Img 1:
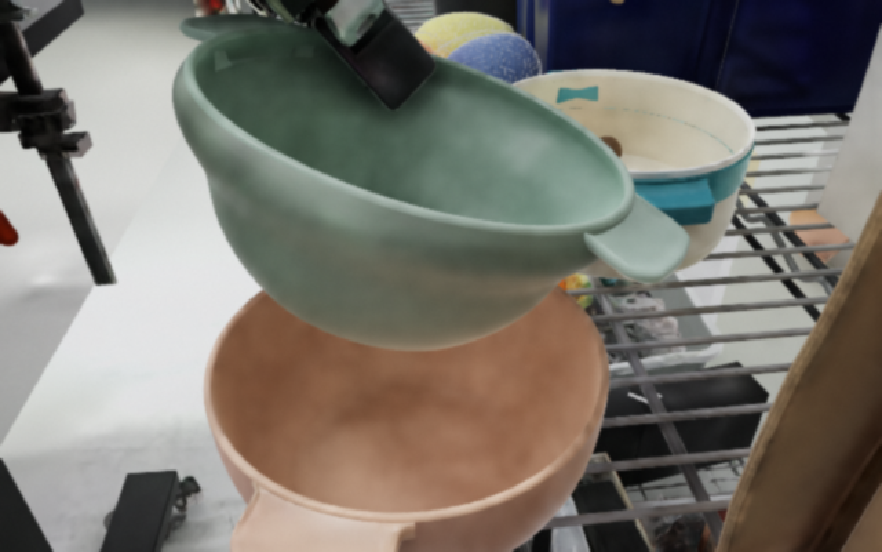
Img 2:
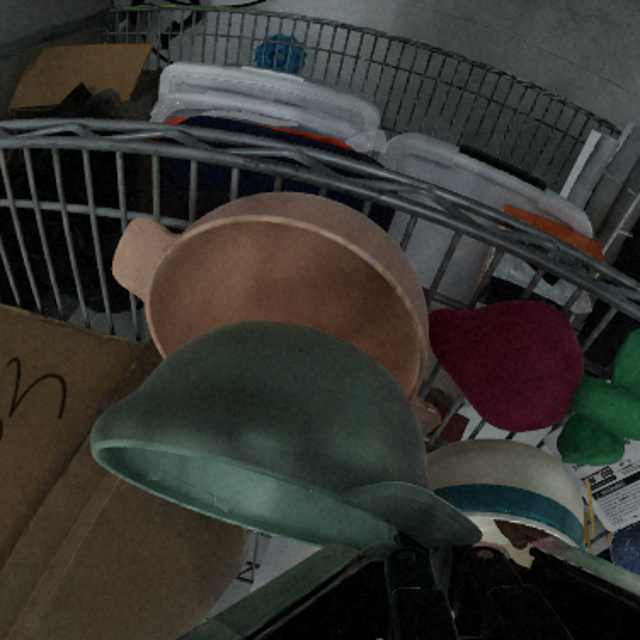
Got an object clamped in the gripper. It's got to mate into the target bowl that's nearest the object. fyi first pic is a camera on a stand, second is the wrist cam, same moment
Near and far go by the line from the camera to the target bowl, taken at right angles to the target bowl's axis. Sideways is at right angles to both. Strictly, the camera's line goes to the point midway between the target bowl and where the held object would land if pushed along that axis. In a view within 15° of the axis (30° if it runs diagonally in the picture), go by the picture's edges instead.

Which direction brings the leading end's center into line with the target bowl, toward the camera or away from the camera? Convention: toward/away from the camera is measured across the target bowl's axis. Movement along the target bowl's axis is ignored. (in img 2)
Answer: away
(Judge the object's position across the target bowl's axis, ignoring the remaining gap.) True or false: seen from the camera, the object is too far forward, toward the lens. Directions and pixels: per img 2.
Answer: True
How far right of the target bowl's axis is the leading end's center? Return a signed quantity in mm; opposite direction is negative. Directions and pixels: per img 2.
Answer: 13.8
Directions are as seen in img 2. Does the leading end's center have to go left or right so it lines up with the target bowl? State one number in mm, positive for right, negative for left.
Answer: -13.8
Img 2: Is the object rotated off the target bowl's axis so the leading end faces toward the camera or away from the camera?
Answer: toward
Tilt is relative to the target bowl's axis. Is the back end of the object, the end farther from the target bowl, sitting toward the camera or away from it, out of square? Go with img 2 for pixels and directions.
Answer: Away from it
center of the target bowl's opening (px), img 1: x=408, y=350
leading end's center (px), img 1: x=376, y=268
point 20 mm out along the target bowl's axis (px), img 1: x=406, y=297
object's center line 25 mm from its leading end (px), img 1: x=397, y=196
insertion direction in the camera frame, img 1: [0.01, 0.81, 0.58]
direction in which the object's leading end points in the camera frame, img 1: [-0.29, 0.82, 0.50]
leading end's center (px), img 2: x=301, y=380
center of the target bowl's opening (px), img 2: x=276, y=347
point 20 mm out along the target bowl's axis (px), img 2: x=260, y=381
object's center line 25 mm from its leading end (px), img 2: x=280, y=442
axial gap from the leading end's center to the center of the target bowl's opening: 20.1 mm
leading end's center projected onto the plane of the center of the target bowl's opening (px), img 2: x=315, y=345
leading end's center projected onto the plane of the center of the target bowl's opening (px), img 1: x=380, y=321
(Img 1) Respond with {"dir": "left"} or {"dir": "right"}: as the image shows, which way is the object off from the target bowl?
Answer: {"dir": "left"}
